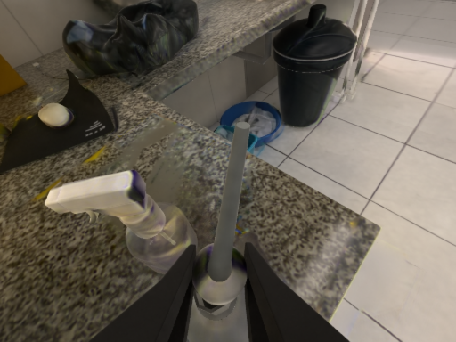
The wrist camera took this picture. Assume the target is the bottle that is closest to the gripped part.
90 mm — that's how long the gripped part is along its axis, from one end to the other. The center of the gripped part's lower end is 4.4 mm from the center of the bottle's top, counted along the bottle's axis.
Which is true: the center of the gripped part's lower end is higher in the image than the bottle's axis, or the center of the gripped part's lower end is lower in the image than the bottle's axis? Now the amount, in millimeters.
5 mm higher
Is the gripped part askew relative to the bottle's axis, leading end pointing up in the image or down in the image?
up
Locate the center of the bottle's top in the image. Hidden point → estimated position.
(210, 289)
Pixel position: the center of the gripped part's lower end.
(219, 276)
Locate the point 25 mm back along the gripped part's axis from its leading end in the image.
(219, 267)
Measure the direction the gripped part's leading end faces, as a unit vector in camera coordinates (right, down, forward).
[-0.04, 0.56, 0.83]
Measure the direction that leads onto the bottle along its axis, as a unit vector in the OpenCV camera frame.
[0.12, 0.61, 0.78]
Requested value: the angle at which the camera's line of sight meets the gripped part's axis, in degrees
8
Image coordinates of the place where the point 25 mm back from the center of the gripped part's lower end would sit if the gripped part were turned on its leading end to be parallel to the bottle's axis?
(210, 263)
